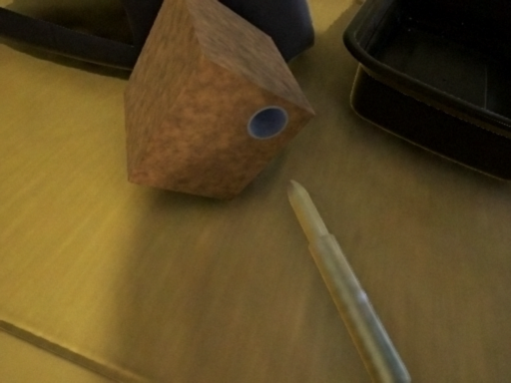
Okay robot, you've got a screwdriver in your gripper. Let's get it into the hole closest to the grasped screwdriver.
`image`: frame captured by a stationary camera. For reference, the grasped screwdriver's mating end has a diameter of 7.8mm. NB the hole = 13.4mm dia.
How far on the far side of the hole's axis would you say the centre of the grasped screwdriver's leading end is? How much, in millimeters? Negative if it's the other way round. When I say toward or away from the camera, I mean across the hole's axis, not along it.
+1.9
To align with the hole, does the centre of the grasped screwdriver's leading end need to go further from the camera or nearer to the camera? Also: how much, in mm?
1.9 mm nearer
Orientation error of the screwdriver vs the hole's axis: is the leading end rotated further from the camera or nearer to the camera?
nearer
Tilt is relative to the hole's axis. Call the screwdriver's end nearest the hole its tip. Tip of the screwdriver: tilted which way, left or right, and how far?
3° to the left
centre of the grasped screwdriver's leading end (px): (290, 180)
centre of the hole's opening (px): (268, 123)
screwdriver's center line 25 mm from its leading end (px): (326, 252)
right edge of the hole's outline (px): (285, 115)
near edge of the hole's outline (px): (262, 110)
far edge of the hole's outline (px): (273, 135)
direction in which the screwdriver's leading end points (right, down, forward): [-0.34, -0.79, 0.51]
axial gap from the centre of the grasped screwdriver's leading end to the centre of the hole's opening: 24.5 mm
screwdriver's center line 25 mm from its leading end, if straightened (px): (321, 253)
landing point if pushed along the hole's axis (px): (267, 127)
